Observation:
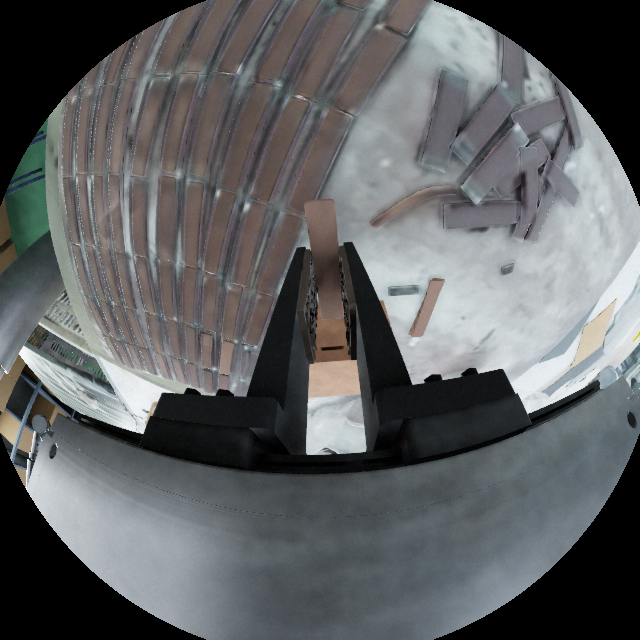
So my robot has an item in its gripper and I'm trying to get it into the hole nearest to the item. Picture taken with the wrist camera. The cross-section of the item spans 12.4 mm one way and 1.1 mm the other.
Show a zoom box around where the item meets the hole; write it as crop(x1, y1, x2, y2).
crop(250, 250, 400, 400)
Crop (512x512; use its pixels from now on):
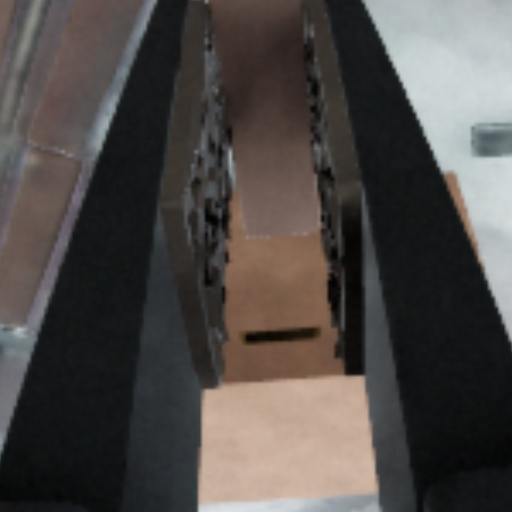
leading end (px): [282, 236]
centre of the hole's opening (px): [280, 335]
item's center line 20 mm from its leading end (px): [271, 137]
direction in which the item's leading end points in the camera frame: [0.11, 0.71, 0.69]
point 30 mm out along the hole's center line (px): [266, 223]
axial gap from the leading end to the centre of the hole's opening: 30.3 mm
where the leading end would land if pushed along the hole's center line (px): [294, 349]

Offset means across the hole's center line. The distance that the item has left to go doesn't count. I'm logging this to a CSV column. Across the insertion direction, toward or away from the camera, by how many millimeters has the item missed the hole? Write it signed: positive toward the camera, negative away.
3.8

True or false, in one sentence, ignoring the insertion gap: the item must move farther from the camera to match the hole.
True, it must move farther from the camera.

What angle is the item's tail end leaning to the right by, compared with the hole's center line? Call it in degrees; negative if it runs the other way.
0
